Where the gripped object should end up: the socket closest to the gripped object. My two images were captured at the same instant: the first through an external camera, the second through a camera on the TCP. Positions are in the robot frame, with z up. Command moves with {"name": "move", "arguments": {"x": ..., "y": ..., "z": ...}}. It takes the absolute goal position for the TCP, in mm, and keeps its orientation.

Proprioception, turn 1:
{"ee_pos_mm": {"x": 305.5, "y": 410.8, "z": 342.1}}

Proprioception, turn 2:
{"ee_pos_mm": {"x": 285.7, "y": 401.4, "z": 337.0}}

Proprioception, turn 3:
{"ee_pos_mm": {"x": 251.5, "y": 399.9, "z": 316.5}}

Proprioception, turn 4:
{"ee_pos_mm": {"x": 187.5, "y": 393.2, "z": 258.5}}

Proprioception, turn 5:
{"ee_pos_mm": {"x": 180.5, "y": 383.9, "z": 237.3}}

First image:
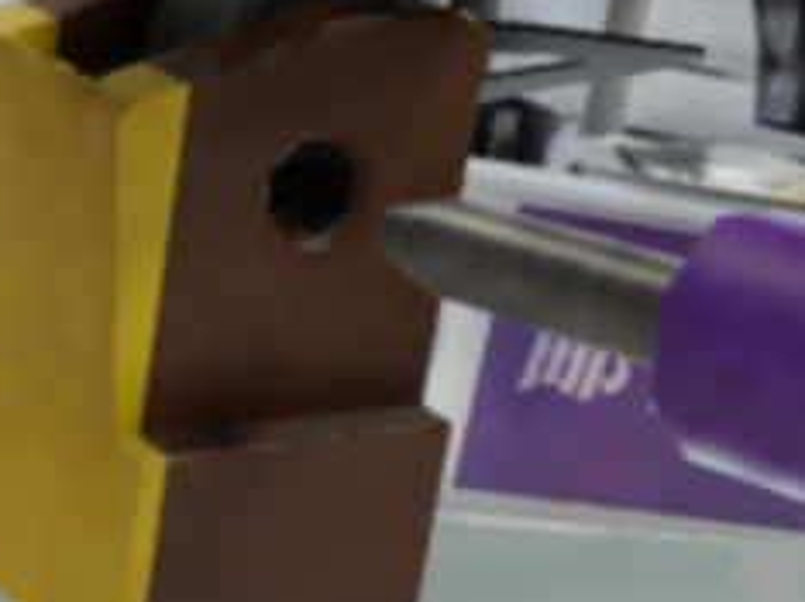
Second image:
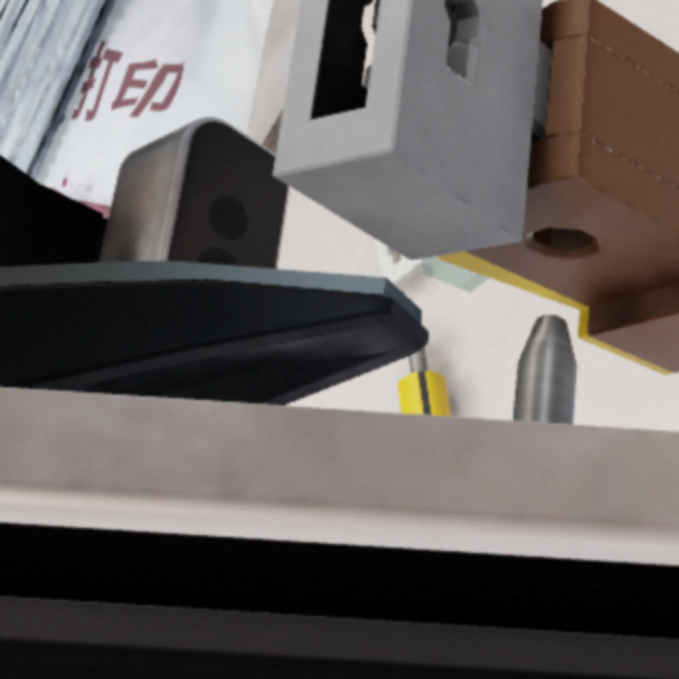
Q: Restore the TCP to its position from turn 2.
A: {"name": "move", "arguments": {"x": 285.7, "y": 401.4, "z": 337.0}}
